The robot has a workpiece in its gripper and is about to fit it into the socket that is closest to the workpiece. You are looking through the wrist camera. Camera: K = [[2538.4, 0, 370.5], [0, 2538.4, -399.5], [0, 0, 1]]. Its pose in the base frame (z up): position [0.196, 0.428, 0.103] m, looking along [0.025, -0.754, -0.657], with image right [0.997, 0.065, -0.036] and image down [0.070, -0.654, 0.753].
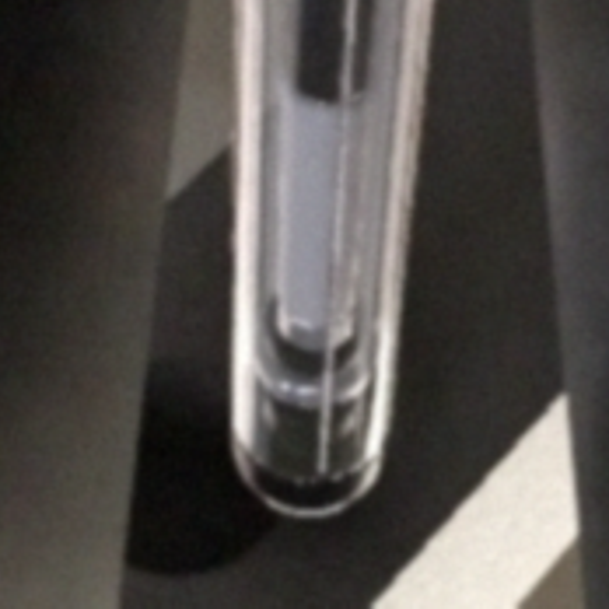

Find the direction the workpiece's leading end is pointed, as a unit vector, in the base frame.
[0.02, -1.00, 0.09]

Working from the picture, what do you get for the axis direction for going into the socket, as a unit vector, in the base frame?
[0.01, -1.00, 0.00]

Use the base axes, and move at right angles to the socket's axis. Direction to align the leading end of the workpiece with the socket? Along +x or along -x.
-x

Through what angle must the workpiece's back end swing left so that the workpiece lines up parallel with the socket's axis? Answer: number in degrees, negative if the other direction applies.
-1

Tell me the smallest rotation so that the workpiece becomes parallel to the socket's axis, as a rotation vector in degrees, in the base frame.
[5, 0, -1]

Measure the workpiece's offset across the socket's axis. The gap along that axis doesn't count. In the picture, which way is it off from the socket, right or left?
right

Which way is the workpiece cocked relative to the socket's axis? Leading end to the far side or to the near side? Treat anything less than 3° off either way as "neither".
Near side
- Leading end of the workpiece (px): [308, 454]
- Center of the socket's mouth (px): [180, 463]
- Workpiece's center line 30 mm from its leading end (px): [325, 145]
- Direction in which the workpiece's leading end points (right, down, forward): [-0.04, 0.72, 0.69]
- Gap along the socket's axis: 2 mm
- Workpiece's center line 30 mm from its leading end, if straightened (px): [333, 195]
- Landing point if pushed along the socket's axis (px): [307, 467]
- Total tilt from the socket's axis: 5°
